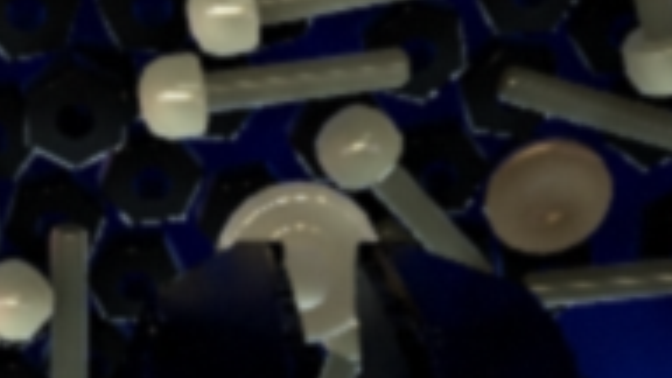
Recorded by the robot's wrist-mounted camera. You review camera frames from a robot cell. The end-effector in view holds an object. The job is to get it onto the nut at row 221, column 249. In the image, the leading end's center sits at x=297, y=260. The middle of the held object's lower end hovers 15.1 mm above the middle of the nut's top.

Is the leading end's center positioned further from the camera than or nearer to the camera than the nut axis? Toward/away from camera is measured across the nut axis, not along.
nearer

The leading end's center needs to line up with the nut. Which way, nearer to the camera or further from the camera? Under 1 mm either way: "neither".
further

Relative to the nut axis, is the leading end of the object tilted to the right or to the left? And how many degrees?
right, 1°

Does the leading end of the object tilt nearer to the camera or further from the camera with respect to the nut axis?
further

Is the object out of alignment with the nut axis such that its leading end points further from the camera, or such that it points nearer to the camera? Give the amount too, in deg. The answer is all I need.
further, 13°
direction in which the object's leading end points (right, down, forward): [0.02, -0.34, 0.94]
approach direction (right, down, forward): [-0.04, -0.53, 0.85]
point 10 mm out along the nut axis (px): x=263, y=285
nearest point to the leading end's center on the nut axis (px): x=270, y=321
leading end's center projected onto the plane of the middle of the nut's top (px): x=273, y=164
